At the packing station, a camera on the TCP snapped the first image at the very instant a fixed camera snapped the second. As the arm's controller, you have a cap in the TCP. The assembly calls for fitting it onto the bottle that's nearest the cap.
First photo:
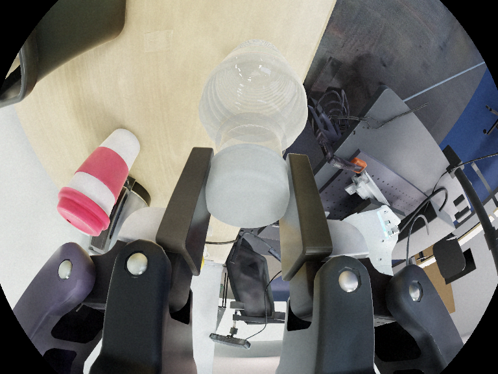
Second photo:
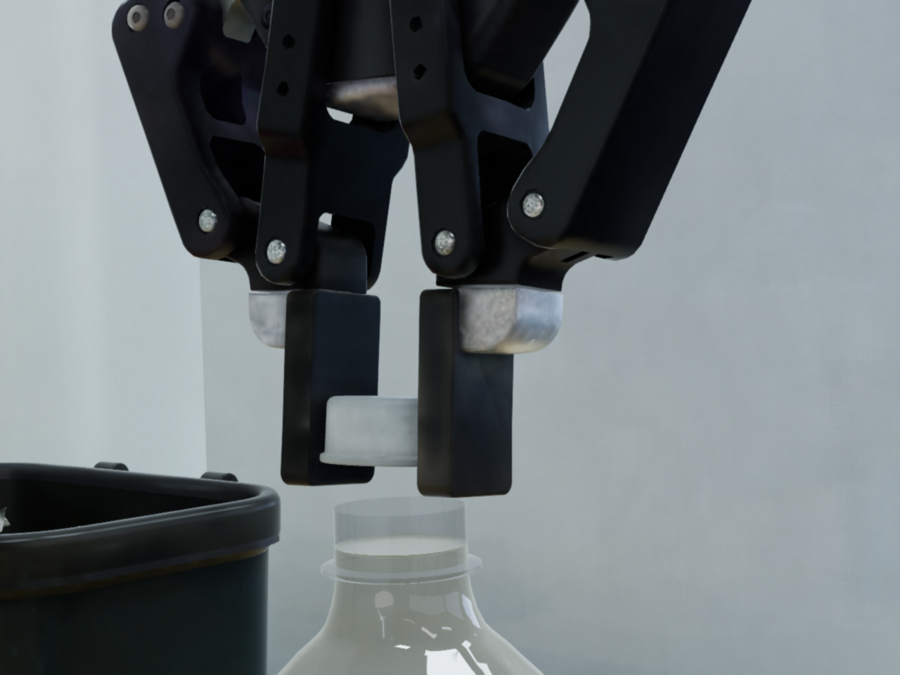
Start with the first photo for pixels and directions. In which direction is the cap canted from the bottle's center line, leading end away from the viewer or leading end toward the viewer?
Away

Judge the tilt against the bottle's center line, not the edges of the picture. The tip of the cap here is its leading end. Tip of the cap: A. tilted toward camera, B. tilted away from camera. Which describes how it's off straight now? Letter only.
B

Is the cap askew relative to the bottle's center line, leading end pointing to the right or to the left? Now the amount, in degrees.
0°
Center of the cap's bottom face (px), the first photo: (248, 178)
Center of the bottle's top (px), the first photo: (250, 150)
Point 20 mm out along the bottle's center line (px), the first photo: (248, 188)
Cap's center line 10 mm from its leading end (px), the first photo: (246, 200)
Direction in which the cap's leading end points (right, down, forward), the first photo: [0.04, -0.71, 0.70]
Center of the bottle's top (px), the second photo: (401, 544)
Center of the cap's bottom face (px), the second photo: (397, 462)
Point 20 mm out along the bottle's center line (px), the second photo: (397, 439)
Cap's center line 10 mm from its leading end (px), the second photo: (398, 409)
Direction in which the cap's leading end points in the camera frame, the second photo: [-0.01, 1.00, -0.02]
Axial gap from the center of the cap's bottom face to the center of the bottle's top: 15.6 mm
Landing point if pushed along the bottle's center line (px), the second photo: (399, 544)
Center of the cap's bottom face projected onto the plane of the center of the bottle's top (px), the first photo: (249, 150)

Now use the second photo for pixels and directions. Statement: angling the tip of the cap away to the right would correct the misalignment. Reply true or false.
true

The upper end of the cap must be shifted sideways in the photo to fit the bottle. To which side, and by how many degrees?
Left, 3°
